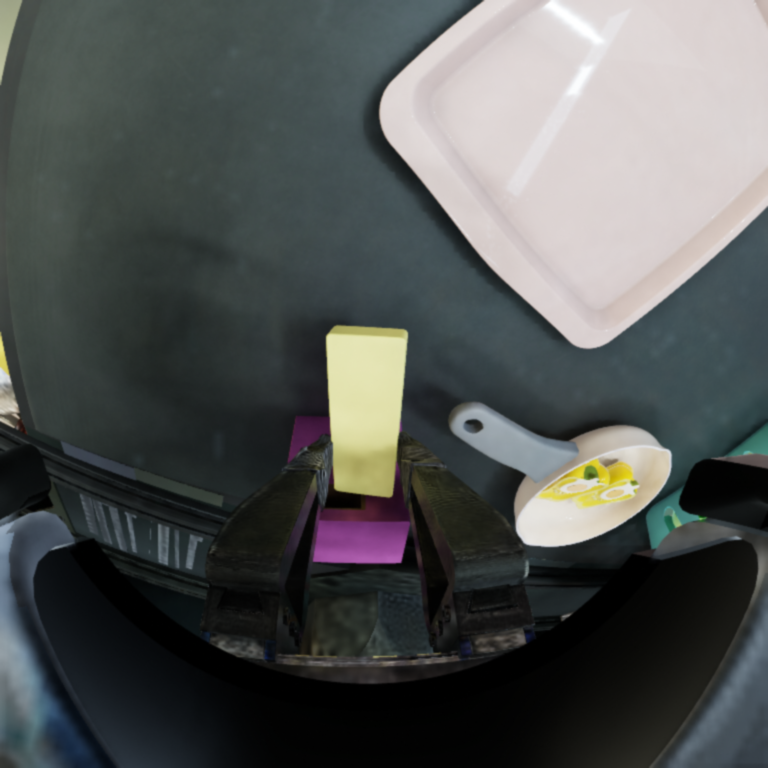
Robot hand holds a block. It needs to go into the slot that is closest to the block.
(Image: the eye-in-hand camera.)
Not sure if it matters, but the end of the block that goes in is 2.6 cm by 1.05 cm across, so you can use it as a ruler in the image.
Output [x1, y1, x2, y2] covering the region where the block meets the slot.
[240, 300, 560, 620]
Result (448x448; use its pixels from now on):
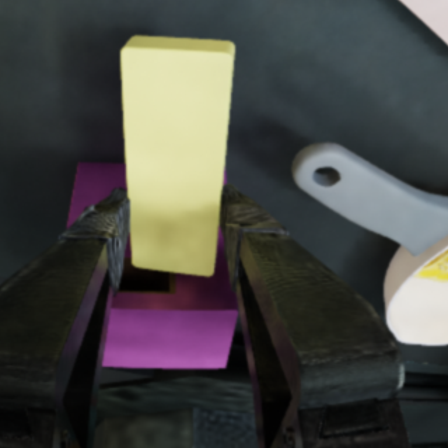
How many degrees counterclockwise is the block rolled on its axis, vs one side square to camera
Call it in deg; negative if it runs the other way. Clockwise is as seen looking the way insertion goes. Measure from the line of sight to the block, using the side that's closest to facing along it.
-9
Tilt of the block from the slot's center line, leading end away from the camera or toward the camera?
toward
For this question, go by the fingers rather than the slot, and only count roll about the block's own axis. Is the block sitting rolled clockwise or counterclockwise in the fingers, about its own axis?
clockwise
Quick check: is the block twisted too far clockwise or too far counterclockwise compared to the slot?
clockwise
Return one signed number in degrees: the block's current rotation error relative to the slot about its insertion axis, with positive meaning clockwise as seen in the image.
9
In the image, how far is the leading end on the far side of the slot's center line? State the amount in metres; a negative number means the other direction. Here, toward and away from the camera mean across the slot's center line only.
+0.0035
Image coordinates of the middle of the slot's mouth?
(126, 274)
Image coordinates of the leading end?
(174, 262)
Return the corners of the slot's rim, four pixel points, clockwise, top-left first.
(85, 257), (170, 260), (170, 291), (81, 289)
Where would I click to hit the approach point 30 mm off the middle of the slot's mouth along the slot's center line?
(121, 214)
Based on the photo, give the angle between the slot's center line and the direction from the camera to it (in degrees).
34 degrees
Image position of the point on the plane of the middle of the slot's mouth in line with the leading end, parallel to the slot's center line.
(174, 265)
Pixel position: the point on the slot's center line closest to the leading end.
(126, 271)
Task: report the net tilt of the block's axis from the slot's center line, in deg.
7 degrees
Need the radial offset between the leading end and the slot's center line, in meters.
0.0159 m
